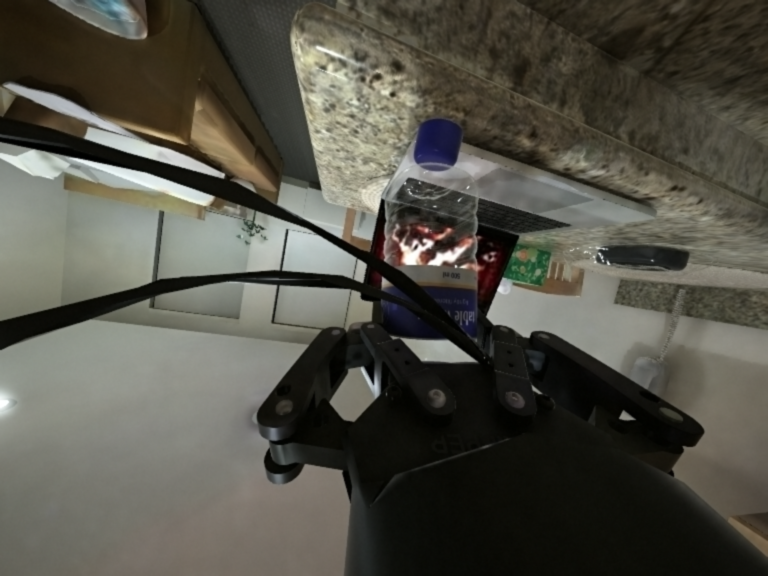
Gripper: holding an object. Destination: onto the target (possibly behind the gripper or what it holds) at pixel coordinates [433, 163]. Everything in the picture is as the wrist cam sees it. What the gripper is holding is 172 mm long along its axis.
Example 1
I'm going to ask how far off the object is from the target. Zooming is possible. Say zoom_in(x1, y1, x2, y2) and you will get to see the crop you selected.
zoom_in(350, 130, 570, 350)
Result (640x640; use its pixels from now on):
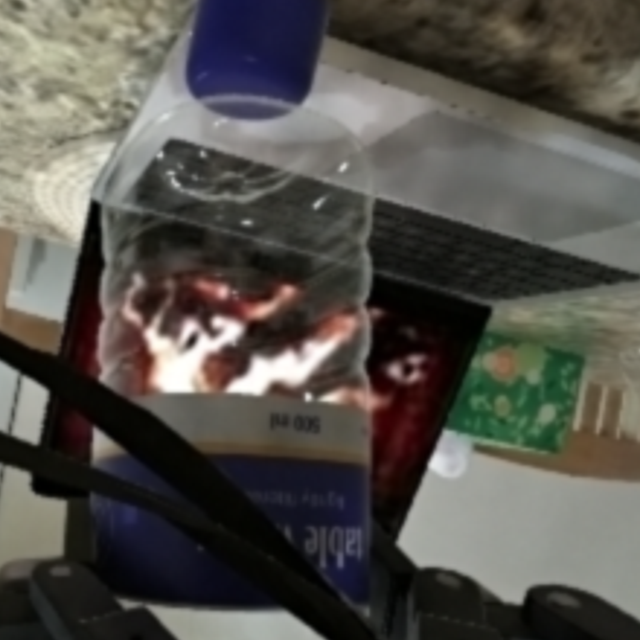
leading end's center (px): (231,157)
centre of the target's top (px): (243,98)

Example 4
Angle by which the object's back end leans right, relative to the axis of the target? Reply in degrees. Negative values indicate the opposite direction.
10.2

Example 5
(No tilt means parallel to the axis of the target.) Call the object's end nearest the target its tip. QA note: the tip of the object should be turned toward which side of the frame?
Right
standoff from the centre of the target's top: 11.8 mm

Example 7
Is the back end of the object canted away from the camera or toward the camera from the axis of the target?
toward

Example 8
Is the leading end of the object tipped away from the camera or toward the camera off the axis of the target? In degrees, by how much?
away, 9.0°

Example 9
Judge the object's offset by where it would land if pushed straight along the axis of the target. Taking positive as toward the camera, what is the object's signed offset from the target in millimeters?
-5.4 mm

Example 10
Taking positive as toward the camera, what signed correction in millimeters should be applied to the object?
+5.4 mm
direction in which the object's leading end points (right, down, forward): [0.04, -1.00, 0.08]
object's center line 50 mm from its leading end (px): (225,352)
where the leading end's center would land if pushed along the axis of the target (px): (241,109)
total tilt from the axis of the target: 13.6°
